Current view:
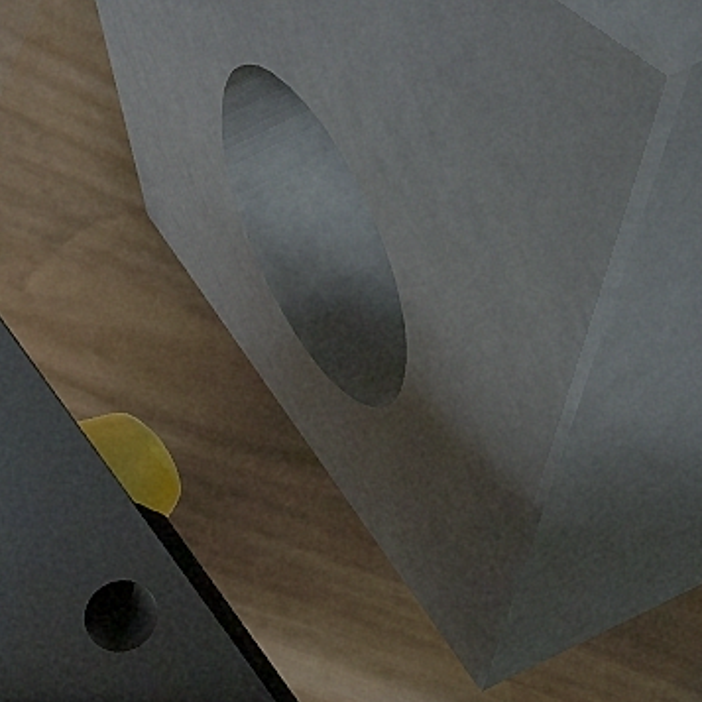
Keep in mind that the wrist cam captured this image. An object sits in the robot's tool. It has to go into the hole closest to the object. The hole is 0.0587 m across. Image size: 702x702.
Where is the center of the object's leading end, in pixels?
(163, 444)

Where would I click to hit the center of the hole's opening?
(304, 245)

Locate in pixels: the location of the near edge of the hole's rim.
(366, 201)

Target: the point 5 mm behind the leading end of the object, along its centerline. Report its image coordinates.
(136, 463)

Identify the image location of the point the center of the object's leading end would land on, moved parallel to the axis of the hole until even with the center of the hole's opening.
(372, 343)

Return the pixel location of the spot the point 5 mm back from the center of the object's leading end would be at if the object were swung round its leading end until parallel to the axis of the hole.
(134, 458)

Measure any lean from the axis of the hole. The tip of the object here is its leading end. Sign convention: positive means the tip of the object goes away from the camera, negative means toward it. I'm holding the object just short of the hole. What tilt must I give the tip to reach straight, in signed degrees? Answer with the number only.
3.9

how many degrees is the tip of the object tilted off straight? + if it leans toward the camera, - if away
+3.9°

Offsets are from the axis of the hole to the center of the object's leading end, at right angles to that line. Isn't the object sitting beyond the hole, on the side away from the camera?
No

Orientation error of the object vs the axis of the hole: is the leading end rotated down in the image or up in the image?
up

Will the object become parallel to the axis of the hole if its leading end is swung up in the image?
no

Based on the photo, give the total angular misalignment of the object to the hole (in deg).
10.5
